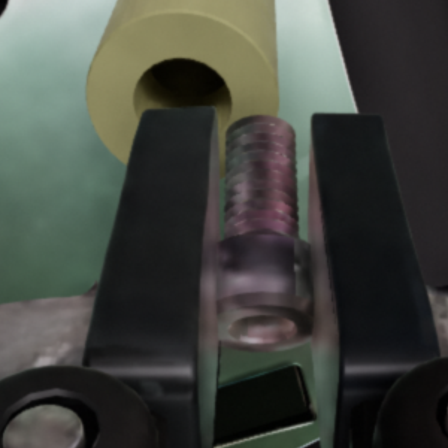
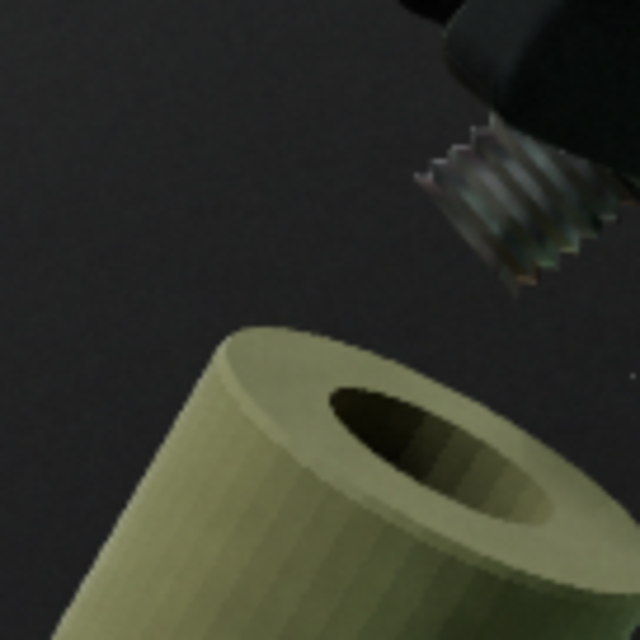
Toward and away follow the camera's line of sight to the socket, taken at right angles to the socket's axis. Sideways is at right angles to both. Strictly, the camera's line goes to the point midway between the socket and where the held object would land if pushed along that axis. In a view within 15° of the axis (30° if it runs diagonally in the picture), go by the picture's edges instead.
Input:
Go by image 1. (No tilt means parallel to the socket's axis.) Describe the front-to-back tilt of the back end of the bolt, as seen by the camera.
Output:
Leaning away from the camera

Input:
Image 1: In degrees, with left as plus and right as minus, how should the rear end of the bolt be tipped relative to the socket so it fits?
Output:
+3°

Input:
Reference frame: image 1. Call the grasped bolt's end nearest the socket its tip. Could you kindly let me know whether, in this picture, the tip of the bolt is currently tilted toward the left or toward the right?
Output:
The tip is tilted toward the left.

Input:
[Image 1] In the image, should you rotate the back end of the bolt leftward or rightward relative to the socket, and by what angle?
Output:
Leftward, 3°

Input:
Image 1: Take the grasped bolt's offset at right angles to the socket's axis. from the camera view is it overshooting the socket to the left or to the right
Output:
to the right

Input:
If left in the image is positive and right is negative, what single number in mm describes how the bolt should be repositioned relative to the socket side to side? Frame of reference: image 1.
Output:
+9.3 mm
